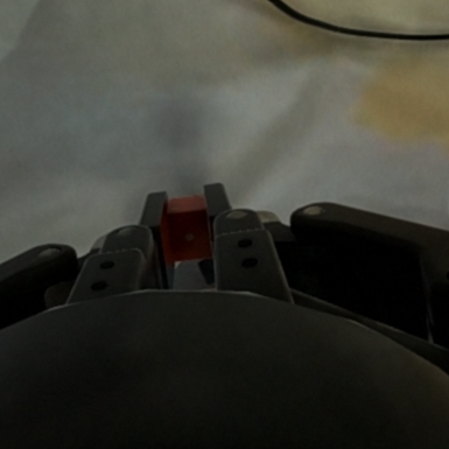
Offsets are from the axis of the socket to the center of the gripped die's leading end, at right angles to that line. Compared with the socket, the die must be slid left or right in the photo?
Right
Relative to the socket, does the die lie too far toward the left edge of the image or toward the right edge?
It lies too far toward the left edge.
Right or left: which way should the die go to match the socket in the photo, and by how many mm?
Right, 7.3 mm
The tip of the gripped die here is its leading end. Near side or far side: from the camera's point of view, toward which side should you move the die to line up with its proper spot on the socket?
Far side
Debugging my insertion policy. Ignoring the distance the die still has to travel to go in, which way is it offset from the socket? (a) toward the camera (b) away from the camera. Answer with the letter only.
a
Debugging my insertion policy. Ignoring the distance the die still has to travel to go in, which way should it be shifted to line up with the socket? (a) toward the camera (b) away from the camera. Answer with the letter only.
b
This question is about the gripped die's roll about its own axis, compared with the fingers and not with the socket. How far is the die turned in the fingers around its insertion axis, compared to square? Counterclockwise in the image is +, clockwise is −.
-7°
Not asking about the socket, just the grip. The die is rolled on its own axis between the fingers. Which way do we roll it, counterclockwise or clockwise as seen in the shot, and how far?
Counterclockwise, 7°
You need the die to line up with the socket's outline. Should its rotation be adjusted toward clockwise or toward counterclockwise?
It should be adjusted toward counterclockwise.
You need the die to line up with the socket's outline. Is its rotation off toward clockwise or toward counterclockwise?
It's off toward clockwise.
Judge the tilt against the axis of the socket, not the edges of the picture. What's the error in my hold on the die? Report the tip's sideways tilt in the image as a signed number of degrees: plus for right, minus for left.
-15°
